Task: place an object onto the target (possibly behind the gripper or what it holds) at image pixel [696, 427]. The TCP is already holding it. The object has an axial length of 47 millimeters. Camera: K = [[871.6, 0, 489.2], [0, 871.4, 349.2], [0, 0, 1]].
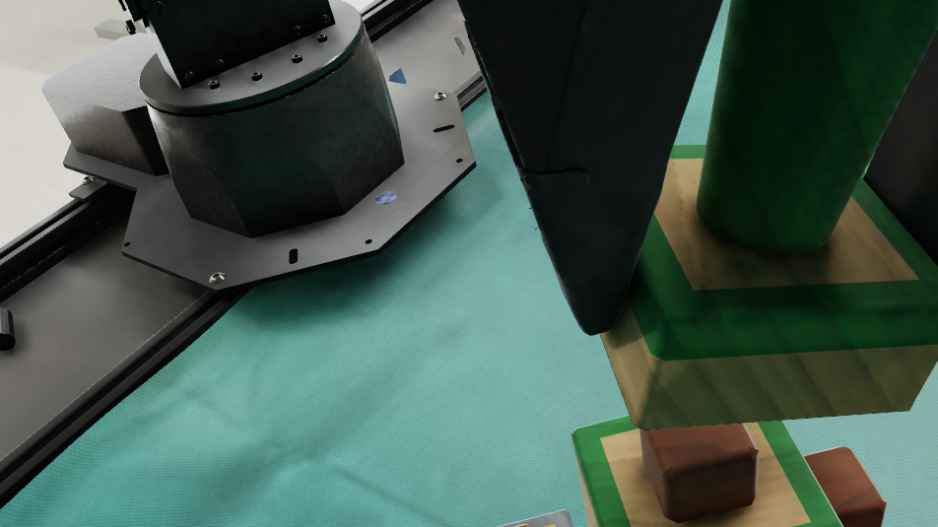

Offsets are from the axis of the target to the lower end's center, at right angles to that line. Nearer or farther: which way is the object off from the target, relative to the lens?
Nearer
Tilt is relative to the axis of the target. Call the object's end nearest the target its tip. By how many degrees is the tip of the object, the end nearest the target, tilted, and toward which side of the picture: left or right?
14.1° to the left
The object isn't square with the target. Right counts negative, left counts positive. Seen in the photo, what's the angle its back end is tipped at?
-14.1°
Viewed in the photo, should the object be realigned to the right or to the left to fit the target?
Left
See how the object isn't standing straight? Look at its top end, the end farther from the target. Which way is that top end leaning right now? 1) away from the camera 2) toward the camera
1
